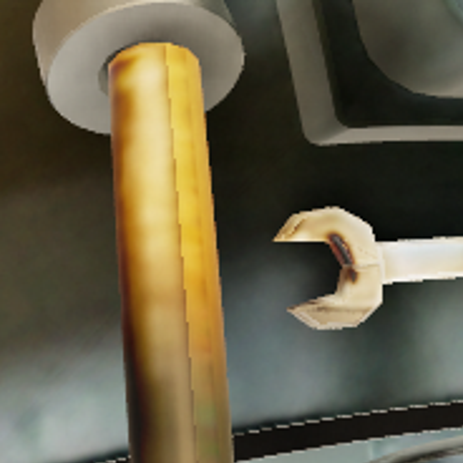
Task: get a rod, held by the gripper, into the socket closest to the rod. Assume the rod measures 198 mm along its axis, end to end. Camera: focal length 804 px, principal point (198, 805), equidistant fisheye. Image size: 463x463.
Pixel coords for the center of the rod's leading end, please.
(153, 69)
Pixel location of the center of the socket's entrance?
(146, 73)
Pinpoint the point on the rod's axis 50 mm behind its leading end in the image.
(175, 368)
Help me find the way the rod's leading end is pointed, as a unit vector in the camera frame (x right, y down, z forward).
[-0.07, -0.97, -0.22]
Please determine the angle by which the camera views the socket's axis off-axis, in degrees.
43 degrees
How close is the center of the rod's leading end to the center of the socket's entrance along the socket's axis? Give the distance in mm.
4.1 mm
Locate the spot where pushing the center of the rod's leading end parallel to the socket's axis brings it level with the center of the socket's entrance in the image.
(147, 53)
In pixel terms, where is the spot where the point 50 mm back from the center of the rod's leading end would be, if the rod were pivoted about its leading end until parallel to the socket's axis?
(243, 337)
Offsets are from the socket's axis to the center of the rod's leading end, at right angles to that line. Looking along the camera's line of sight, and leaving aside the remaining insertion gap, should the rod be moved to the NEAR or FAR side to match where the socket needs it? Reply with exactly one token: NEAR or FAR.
FAR
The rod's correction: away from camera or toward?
Away from the camera.
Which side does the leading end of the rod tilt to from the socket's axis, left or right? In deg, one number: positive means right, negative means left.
11
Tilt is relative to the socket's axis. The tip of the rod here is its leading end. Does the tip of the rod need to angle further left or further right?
Further left
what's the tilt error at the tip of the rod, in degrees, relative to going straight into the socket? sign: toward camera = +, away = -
+7°
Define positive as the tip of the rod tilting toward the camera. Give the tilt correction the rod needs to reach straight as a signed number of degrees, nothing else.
-7
